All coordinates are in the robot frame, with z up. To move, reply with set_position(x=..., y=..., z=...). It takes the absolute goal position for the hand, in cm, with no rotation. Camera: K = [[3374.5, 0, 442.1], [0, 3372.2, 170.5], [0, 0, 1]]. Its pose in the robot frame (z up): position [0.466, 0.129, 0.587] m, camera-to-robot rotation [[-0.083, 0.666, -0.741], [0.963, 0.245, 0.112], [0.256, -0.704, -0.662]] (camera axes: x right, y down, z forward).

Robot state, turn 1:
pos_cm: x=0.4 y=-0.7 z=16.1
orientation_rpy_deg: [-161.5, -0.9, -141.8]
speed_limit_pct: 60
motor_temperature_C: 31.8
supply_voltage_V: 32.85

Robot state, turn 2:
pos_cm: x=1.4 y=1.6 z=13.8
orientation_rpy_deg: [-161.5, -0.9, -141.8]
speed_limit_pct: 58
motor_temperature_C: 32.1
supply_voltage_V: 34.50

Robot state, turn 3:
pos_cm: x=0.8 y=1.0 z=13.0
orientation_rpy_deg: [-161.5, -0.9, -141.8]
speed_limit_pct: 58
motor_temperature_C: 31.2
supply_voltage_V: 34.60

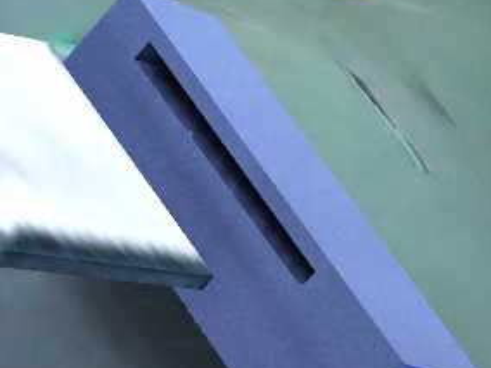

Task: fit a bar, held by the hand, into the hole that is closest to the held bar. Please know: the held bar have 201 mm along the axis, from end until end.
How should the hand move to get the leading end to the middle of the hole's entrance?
set_position(x=-0.1, y=3.2, z=13.0)
